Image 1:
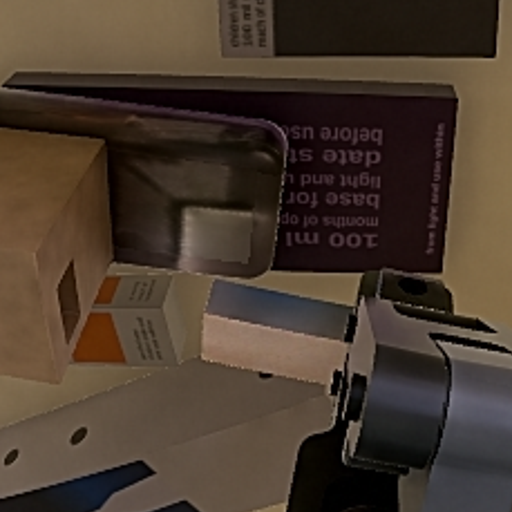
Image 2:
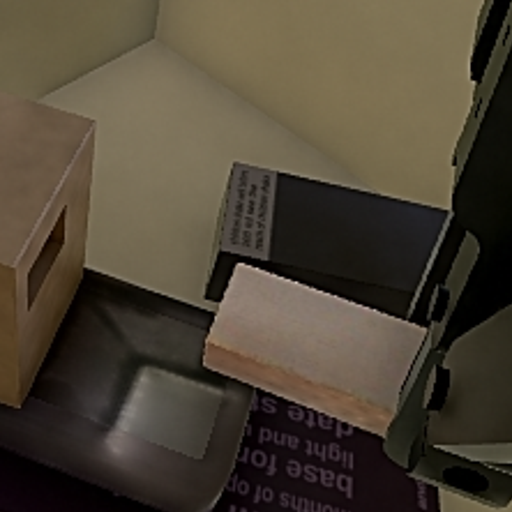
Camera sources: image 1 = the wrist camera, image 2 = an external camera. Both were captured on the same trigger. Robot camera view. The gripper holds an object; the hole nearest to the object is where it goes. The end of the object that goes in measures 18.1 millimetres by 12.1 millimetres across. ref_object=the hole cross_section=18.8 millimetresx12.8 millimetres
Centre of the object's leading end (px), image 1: (207, 319)
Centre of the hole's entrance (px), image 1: (69, 302)
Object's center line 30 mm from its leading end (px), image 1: (327, 343)
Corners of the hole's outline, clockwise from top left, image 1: (72, 256), (80, 315), (67, 347), (56, 288)
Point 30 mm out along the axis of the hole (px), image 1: (184, 316)
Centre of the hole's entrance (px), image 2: (47, 257)
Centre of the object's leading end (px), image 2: (219, 313)
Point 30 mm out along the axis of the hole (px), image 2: (191, 305)
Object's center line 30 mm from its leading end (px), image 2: (374, 372)
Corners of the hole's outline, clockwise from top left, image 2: (66, 203), (64, 242), (27, 313), (27, 275)
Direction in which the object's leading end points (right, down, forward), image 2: [-0.92, -0.31, 0.23]
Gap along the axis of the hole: 35.6 mm
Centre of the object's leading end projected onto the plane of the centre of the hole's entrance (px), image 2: (47, 256)
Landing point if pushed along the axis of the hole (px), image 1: (69, 302)
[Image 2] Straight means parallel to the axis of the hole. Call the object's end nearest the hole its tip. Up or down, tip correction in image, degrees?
Down 2°
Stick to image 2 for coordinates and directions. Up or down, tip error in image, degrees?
Up 2°
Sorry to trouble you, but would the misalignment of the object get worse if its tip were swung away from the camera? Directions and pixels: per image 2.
Yes
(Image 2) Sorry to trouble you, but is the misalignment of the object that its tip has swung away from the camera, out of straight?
Yes
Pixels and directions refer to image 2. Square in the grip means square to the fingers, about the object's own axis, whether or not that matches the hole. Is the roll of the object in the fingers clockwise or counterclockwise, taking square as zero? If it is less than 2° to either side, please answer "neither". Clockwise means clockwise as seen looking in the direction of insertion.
Counterclockwise
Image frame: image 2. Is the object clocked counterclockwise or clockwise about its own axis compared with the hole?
Counterclockwise
